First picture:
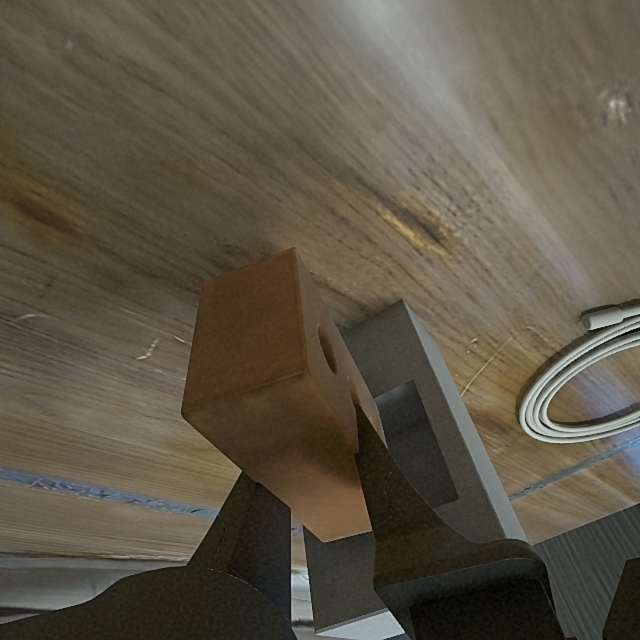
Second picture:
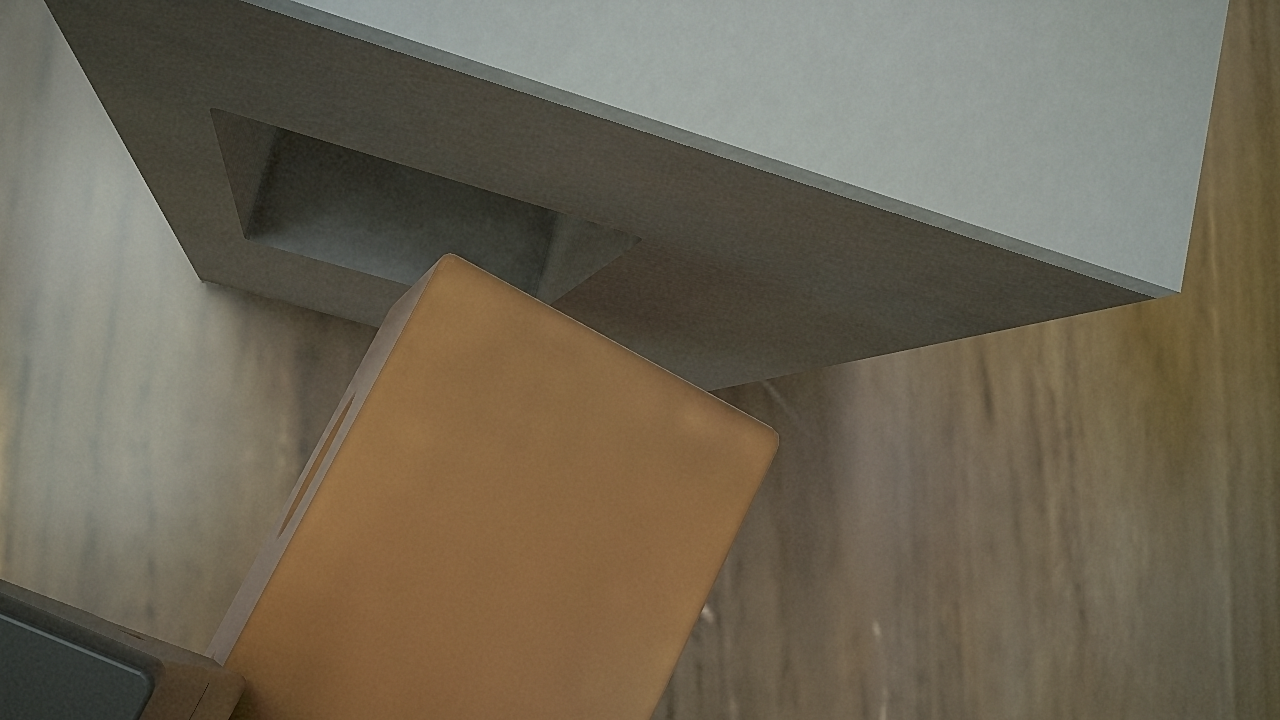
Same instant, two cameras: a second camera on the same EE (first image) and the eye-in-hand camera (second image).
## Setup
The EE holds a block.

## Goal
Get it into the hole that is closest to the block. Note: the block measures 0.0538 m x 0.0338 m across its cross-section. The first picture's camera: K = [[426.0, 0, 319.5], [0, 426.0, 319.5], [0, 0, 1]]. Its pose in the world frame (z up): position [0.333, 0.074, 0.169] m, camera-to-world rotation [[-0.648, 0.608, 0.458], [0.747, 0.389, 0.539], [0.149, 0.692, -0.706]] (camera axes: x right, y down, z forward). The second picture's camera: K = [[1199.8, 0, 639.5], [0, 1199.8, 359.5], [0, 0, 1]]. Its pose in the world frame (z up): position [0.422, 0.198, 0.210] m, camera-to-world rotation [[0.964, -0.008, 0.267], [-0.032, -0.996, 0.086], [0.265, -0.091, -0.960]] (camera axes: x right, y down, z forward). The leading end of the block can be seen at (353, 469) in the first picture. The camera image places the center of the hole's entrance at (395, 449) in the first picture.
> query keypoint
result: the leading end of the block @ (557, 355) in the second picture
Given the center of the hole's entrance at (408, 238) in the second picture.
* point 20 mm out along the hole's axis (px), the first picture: (374, 432)
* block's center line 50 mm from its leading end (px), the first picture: (310, 409)
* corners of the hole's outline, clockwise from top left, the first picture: (346, 412), (413, 378), (459, 498), (373, 531)
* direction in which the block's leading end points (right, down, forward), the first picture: [0.36, 0.66, 0.66]
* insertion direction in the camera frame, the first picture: [0.55, 0.54, 0.64]
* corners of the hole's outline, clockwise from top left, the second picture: (208, 105), (645, 238), (529, 318), (244, 239)
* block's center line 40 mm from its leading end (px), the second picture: (379, 705)
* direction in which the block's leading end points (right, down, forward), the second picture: [0.44, -0.88, 0.16]
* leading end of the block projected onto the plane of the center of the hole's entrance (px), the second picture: (577, 277)
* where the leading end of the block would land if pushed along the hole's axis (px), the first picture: (362, 475)

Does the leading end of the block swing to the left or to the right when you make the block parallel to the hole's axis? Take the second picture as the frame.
left

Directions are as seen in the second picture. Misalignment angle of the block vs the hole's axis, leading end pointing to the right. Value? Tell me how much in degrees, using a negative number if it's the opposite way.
13

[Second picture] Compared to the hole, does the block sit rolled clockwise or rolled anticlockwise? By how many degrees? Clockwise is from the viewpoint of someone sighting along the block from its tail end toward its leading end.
clockwise, 2 deg

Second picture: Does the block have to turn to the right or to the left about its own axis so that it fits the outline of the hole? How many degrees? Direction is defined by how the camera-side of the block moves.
left, 2 deg

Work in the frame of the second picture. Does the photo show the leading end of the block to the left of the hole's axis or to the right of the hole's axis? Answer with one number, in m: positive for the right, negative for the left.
0.0185

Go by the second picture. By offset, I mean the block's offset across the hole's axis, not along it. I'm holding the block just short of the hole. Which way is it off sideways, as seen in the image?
Right.

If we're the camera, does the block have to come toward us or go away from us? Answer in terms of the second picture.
away from us

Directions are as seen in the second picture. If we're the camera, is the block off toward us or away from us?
toward us

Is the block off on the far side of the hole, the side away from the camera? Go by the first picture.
Yes

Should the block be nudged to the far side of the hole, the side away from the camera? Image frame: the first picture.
No
